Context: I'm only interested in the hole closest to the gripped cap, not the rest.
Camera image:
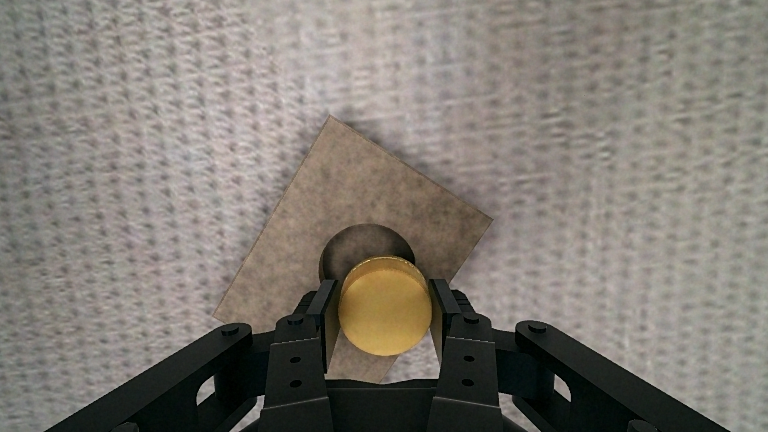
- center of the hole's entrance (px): (367,271)
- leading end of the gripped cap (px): (384,296)
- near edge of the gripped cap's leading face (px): (386,254)
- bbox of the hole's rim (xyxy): [318, 223, 417, 317]
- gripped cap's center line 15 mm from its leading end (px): (385,311)
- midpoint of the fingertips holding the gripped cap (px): (384,305)
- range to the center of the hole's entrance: 16.5 cm
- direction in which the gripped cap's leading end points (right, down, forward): [-0.01, -0.19, 0.98]
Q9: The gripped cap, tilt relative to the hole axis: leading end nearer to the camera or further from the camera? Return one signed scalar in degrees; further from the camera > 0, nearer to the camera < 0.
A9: -1
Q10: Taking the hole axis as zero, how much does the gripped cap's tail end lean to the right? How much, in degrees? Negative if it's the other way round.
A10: 0
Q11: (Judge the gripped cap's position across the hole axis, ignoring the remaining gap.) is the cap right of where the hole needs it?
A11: yes
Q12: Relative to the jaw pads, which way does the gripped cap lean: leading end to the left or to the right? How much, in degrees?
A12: left, 1°
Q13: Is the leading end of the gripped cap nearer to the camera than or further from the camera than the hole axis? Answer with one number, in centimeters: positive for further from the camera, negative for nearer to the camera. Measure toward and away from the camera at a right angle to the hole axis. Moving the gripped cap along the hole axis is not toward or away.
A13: 1.05
